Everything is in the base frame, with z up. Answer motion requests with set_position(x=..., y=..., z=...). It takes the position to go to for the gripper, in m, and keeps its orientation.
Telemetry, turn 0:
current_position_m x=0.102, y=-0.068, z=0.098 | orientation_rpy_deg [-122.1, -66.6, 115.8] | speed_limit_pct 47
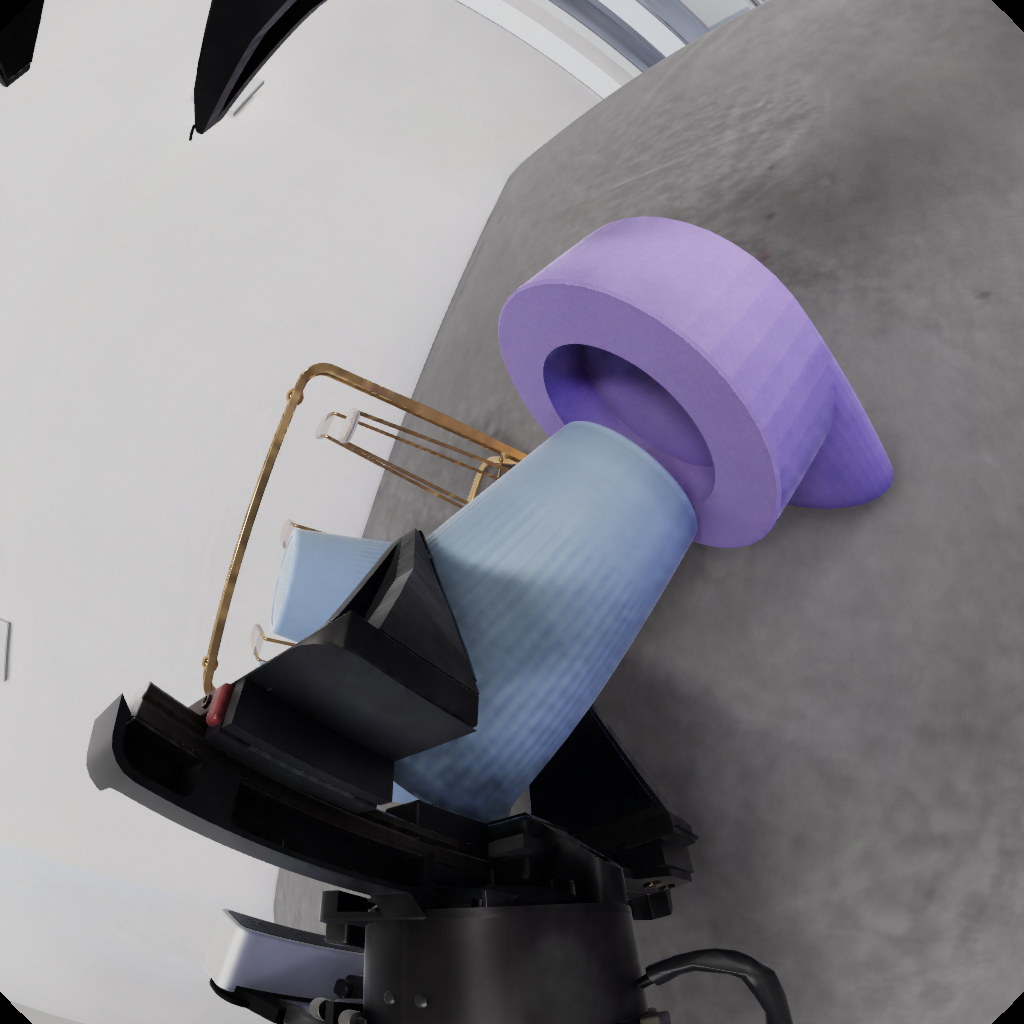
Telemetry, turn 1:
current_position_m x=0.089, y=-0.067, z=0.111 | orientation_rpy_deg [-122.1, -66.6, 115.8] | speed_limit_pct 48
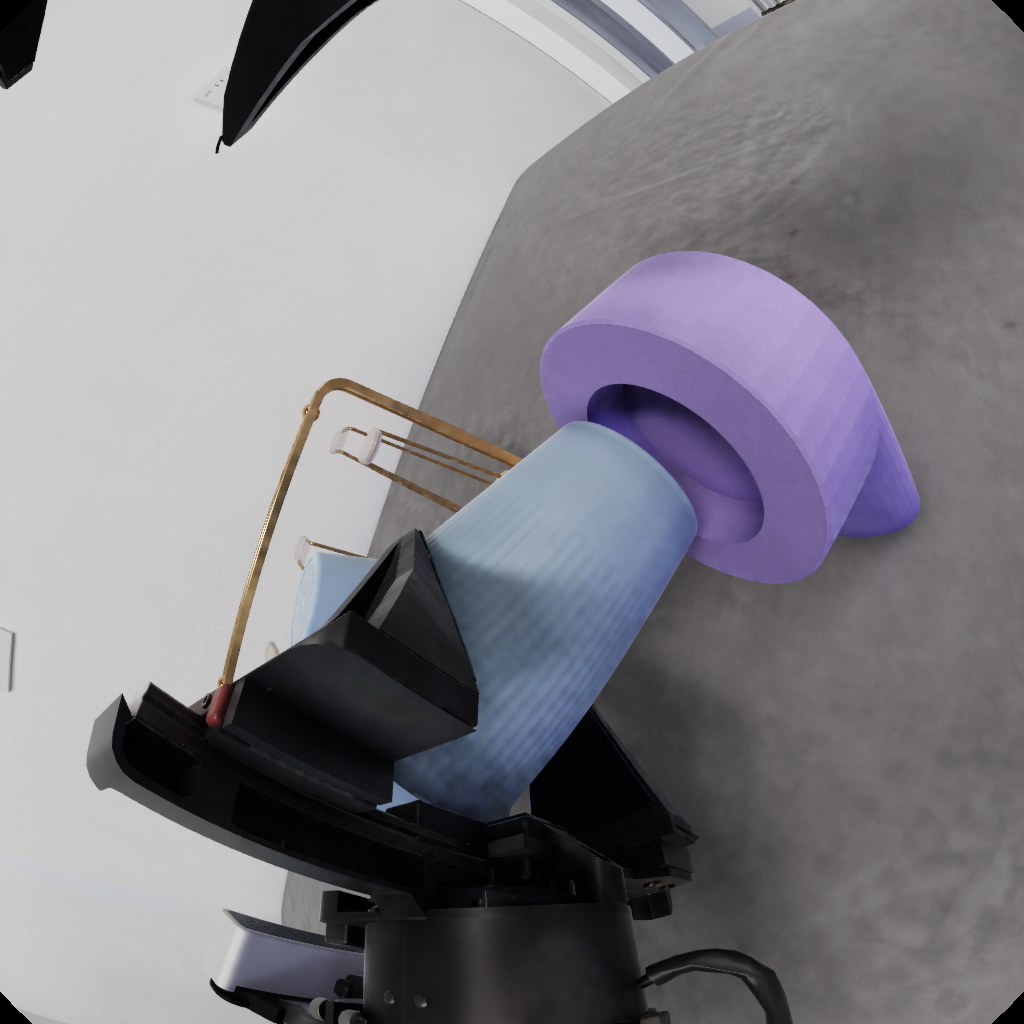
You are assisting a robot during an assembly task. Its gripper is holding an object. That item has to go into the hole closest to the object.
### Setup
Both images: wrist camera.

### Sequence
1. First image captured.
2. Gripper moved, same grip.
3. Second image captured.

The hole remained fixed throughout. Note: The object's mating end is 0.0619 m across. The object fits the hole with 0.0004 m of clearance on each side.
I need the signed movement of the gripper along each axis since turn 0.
x=-0.013, y=0.001, z=0.013
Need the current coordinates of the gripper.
x=0.089, y=-0.067, z=0.111
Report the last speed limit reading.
48%
